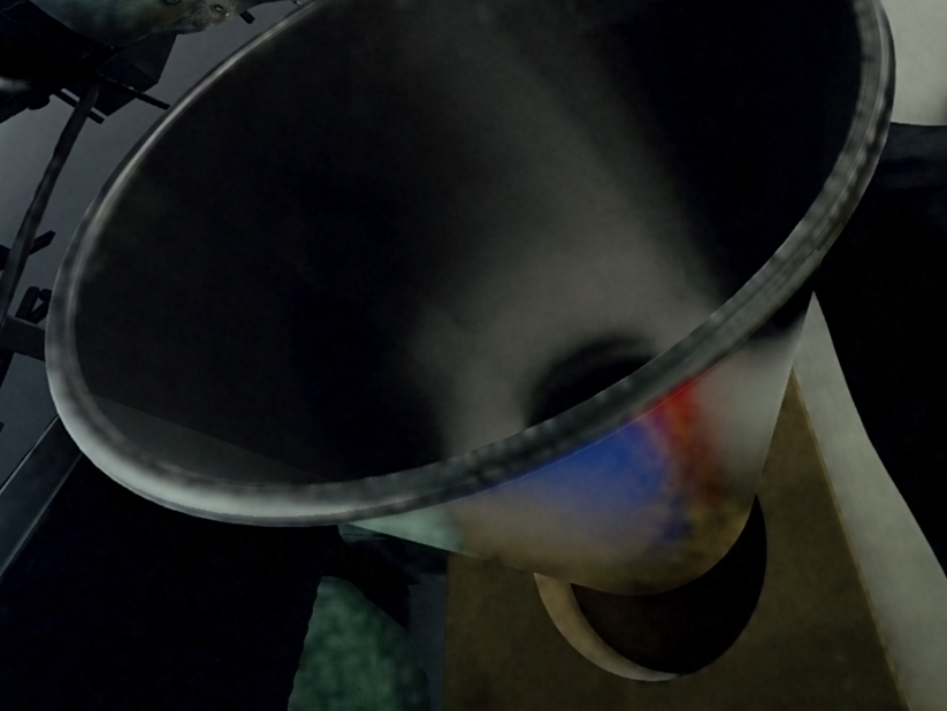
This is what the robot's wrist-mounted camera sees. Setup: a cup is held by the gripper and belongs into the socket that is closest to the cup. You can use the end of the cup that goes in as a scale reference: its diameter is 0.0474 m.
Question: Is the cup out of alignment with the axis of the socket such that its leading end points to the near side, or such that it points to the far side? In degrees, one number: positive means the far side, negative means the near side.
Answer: 5

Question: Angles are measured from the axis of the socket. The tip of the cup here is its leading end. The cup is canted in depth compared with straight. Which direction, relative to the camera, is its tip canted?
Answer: Away from the camera

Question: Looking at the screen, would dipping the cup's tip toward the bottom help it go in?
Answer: No

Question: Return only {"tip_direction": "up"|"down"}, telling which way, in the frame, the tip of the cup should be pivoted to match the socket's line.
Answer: {"tip_direction": "up"}

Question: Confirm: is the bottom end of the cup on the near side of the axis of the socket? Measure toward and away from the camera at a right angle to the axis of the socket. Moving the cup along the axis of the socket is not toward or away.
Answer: Yes

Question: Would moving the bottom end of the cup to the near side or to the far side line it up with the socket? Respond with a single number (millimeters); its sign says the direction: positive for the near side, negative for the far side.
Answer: -0.7

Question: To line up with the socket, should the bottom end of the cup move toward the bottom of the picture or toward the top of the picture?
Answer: Down

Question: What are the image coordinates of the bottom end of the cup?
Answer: (630, 459)

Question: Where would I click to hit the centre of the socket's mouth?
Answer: (638, 530)

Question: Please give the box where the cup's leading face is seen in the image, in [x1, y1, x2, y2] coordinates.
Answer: [517, 353, 757, 596]

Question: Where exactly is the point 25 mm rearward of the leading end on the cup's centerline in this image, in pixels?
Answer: (600, 403)

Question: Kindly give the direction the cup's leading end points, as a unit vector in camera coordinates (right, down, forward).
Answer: [0.28, 0.60, 0.75]

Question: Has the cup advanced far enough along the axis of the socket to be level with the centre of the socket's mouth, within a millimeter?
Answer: No

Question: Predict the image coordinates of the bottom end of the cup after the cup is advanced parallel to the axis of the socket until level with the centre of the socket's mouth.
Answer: (662, 480)
